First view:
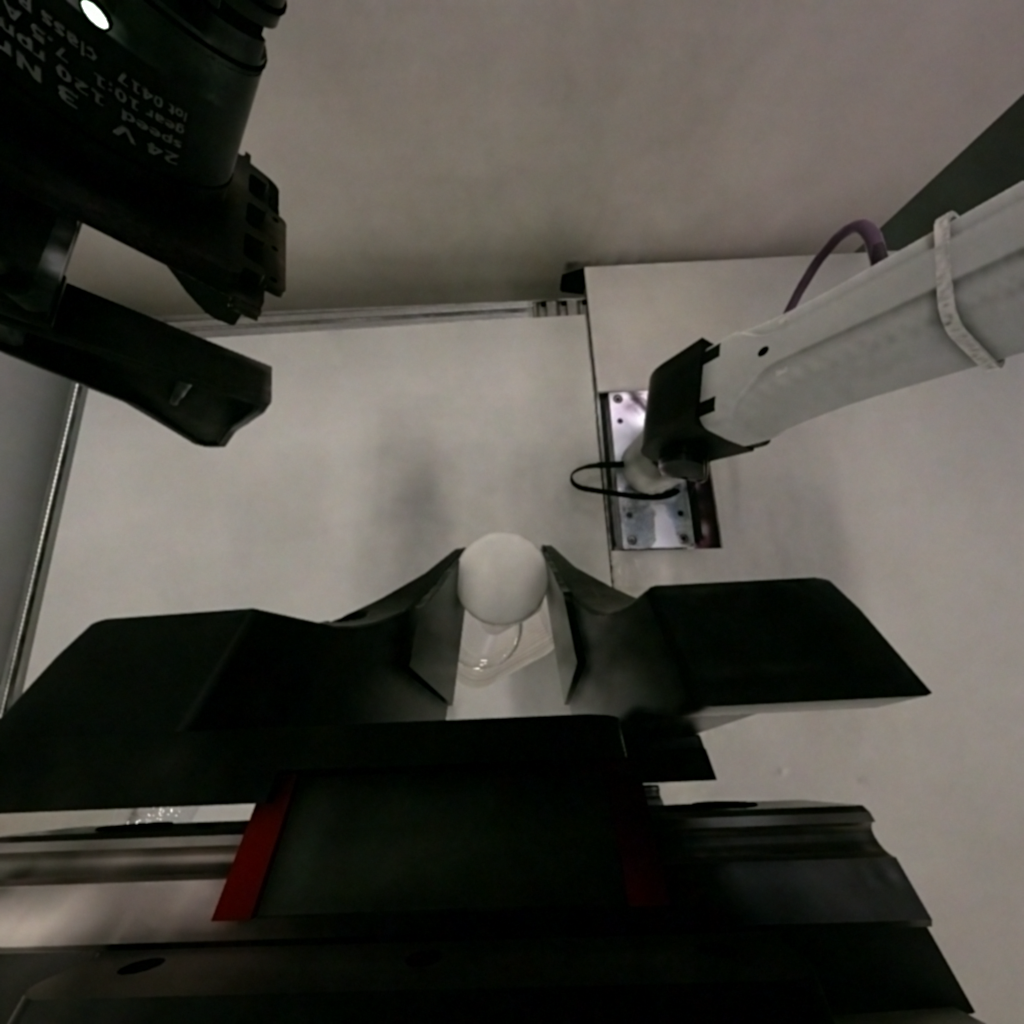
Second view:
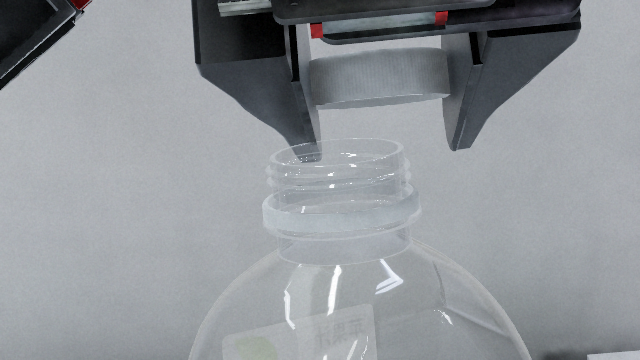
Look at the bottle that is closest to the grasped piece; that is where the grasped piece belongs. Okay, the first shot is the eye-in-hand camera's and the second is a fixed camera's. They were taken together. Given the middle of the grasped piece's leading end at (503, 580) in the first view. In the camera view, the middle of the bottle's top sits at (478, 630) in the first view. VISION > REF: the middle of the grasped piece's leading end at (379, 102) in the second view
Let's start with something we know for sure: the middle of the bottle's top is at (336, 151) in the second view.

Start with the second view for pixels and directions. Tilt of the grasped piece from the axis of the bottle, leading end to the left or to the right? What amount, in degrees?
0°

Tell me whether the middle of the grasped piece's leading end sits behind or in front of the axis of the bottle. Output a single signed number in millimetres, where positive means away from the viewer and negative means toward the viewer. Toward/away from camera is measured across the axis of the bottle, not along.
22.7

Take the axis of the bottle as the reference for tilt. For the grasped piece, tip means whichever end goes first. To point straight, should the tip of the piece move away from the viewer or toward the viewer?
away

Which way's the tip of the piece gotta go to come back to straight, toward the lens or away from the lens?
Away

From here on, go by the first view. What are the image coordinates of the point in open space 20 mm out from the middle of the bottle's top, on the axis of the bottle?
(471, 641)

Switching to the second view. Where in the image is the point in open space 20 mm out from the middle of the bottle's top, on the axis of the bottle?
(329, 74)

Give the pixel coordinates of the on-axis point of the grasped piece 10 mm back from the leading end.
(375, 65)

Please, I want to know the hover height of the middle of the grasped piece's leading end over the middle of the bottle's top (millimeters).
8.0

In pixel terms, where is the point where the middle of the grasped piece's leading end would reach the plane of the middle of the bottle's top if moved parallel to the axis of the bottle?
(381, 131)

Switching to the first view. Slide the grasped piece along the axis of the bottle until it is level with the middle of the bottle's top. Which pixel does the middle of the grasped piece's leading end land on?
(504, 579)

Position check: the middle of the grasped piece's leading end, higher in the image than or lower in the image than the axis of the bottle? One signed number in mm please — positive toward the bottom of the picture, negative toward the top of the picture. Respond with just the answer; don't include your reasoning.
-23.1
